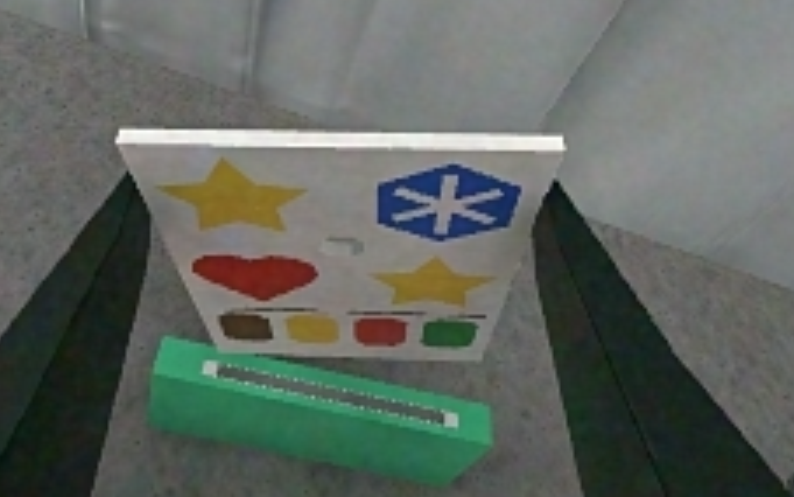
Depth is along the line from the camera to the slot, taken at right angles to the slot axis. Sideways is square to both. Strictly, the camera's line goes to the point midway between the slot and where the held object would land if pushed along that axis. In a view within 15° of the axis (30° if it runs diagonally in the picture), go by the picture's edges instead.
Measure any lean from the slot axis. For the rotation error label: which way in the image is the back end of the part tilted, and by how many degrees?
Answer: Left, 10°
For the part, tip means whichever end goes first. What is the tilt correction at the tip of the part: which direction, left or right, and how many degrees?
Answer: Left, 10°
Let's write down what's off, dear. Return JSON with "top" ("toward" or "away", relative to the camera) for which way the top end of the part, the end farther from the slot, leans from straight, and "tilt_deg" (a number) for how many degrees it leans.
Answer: {"top": "toward", "tilt_deg": 12}
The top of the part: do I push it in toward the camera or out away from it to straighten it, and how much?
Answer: Out away from the camera, 12 degrees
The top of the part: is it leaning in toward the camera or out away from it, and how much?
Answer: In toward the camera, 12 degrees
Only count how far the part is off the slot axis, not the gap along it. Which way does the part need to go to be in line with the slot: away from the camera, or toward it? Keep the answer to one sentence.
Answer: It needs to go away from the camera.
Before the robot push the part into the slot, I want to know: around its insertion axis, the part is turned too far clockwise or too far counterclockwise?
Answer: Too far counterclockwise
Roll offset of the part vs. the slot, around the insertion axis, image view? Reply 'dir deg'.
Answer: ccw 5
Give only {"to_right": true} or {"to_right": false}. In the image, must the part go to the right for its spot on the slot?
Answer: {"to_right": true}
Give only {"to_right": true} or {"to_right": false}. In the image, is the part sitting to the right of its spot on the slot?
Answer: {"to_right": false}
